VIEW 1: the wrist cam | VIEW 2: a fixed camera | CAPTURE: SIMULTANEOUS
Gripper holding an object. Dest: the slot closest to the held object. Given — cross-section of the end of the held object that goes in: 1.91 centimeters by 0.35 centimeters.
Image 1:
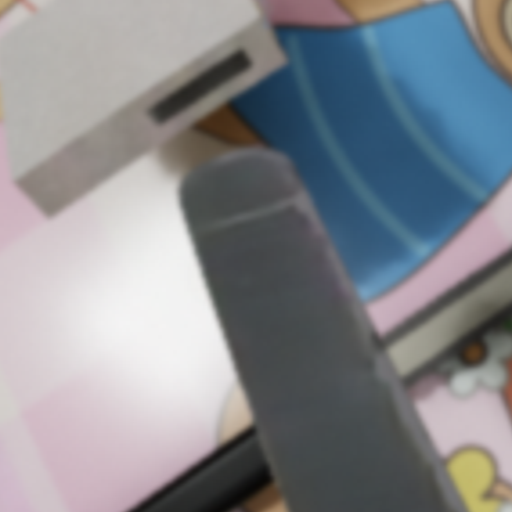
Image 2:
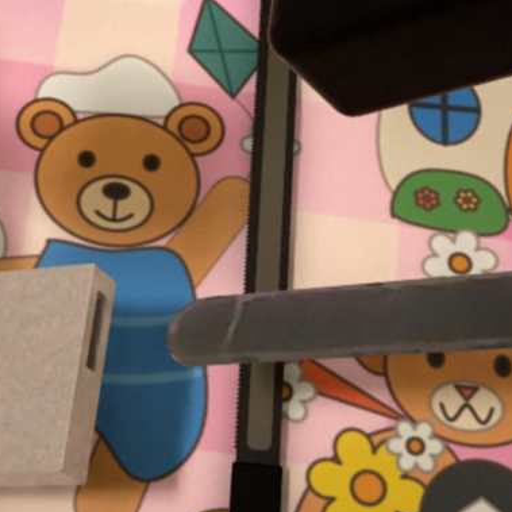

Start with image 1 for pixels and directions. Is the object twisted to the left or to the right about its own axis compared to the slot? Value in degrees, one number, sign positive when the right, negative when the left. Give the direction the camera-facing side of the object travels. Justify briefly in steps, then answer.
Across its leading end, its midline runs from [192, 171] to [263, 149]
Matched to the slot, that would run from [197, 180] to [259, 140]
So it's rolled about 20° to the right
Answer: 20
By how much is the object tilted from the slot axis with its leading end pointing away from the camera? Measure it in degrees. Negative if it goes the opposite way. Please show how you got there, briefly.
If it were straight, the object would be seen about 37° from end-on
It's seen about 36° from end-on
Its tail end leans 37 - 36 = 1° nearer to the camera, so its leading end points further from the camera
Answer: 1
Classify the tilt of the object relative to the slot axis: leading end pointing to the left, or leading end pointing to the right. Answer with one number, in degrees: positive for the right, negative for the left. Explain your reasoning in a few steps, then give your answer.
Leading end at [227, 160]
50 mm back along its center line: [316, 374]
If it were straight, that would be at [318, 376]
The difference has a component of 1.3 px to the left
At about 7.7 px/mm, that's 1.3 / 7.7 = 0.2 mm
Its tail end leans asin(0.2 / 50) = 0° that way
Answer: 0
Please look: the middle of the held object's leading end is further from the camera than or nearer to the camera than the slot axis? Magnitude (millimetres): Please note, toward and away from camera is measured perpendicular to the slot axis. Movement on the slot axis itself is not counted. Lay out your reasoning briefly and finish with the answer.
Image 1: leading end at [227, 160], slot at [199, 87]
Image 2: leading end at [170, 332], slot at [96, 330]
Let g be the gap along the axis, d the offset away from image 1's camera, and s the offset to the right in image 1
s ≈ -0.1 mm
In image 1 it looks 12.5 mm out along the axis: 0.54 g + 0.84 d = 12.5
In image 2 it looks 17.4 mm out along the axis: 0.86 g + 0.41 d + 0.3 s = 17.4
Solving: g = 19.0 mm, d = 2.7 mm
Answer: Further, 2.7 mm
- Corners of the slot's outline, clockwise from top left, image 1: [144, 110], [242, 47], [254, 64], [157, 127]
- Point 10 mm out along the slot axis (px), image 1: [211, 118]
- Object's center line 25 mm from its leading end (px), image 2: [267, 325]
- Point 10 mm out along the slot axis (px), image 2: [132, 328]
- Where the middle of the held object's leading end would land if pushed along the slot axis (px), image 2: [101, 337]
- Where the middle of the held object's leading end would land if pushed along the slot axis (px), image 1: [203, 99]
